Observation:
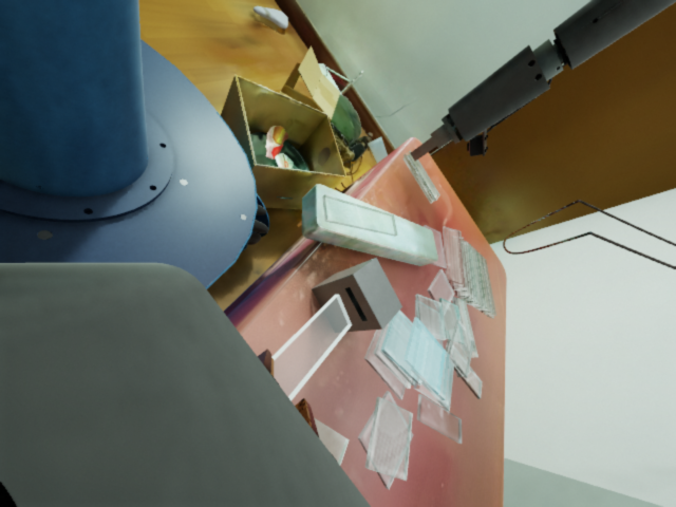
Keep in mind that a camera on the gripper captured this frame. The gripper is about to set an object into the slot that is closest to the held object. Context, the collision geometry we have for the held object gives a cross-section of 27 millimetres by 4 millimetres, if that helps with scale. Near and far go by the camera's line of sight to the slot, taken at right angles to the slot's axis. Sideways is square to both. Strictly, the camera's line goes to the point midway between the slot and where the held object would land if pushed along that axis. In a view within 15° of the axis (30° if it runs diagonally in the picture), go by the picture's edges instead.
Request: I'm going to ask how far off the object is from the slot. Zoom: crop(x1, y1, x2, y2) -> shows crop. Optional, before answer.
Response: crop(230, 260, 380, 410)
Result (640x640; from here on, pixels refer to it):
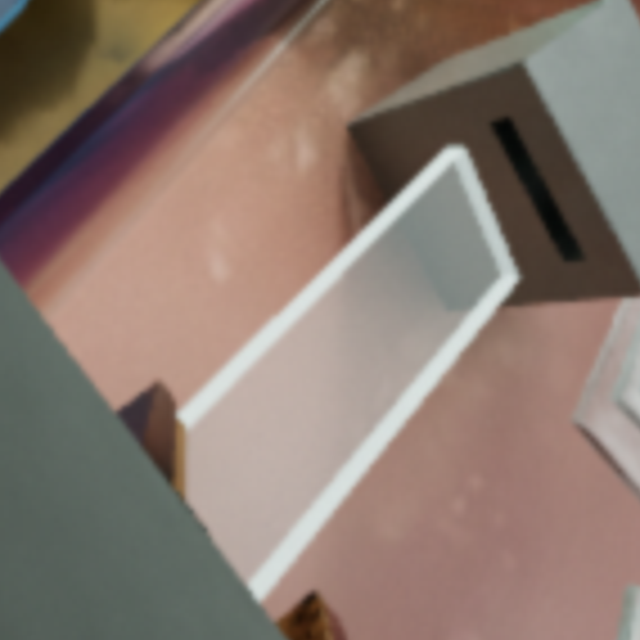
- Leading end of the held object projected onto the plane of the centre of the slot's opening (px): (526, 178)
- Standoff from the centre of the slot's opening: 11.9 mm
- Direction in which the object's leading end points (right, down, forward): [0.58, -0.46, 0.68]
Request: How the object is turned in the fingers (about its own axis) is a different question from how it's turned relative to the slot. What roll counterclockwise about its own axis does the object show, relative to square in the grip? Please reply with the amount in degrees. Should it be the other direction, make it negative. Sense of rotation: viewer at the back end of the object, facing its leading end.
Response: -16
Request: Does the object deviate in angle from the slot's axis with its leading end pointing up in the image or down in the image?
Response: Up
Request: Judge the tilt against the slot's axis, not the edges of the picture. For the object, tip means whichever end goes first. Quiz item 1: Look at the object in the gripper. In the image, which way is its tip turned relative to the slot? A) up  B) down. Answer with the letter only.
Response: A
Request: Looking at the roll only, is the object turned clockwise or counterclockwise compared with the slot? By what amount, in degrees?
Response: Clockwise, 16 deg
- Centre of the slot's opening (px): (537, 190)
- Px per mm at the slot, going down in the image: 5.8
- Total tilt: 6 deg
